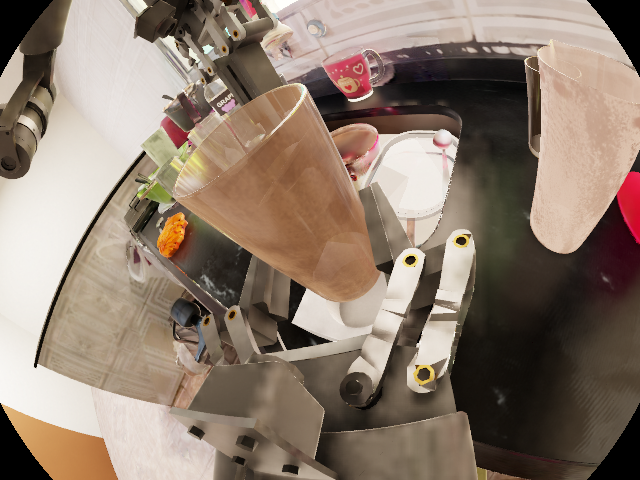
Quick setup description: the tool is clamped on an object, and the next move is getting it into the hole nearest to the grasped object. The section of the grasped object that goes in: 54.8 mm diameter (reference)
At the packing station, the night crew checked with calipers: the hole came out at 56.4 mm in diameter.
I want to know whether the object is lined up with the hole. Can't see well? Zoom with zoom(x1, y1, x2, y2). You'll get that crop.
zoom(170, 80, 510, 420)
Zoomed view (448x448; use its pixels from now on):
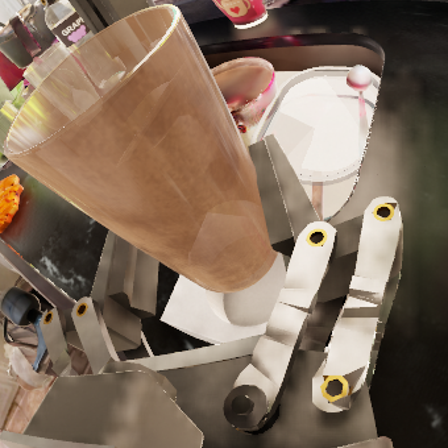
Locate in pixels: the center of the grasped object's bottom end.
(232, 246)
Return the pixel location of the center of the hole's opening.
(250, 278)
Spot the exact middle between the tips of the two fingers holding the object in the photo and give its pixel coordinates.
(200, 180)
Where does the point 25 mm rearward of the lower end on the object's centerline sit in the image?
(211, 222)
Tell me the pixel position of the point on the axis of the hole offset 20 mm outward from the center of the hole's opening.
(238, 264)
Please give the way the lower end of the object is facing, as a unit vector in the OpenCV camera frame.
[0.46, 0.53, 0.72]
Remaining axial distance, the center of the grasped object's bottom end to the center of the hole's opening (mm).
27.7 mm
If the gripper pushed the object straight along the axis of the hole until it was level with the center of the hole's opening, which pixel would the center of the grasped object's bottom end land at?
(250, 268)
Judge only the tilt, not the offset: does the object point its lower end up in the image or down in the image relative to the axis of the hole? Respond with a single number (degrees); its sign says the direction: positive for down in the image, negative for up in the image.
0
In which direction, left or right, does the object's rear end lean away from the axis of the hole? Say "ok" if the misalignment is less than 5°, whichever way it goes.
ok
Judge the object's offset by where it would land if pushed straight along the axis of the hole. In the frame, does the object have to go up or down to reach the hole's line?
It has to go down in the frame.
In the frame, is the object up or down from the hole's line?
It's up from the line in the frame.
